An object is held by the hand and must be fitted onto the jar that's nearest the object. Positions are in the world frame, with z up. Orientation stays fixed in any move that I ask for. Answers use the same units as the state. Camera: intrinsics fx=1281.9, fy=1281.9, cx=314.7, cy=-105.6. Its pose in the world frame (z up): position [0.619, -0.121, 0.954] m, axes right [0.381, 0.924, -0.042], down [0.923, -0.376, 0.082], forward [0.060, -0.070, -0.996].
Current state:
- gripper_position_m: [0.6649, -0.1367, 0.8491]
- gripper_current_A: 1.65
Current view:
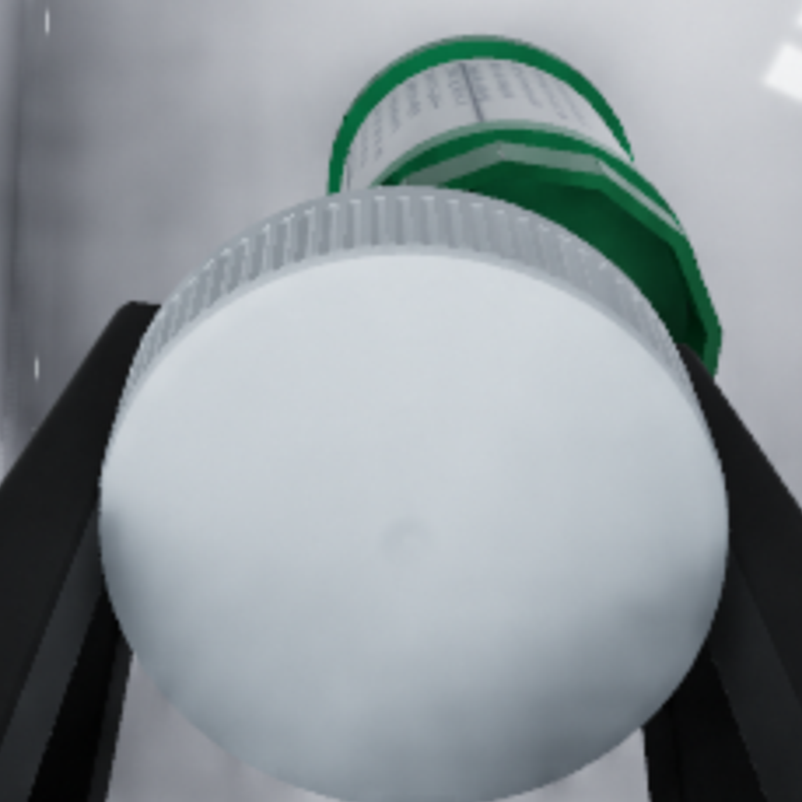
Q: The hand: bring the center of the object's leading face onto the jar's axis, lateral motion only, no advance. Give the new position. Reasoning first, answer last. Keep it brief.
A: Now at [0.6649, -0.1367, 0.8491]
Move by [0.0075, 0.0094, 0.0000]
x: 0.6649 + 0.0075 = 0.6724
y: -0.1367 + 0.0094 = -0.1273
z: 0.8491 + 0.0000 = 0.8491
=> [0.6724, -0.1273, 0.8491]
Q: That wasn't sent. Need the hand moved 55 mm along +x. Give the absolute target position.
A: [0.7199, -0.1367, 0.8491]
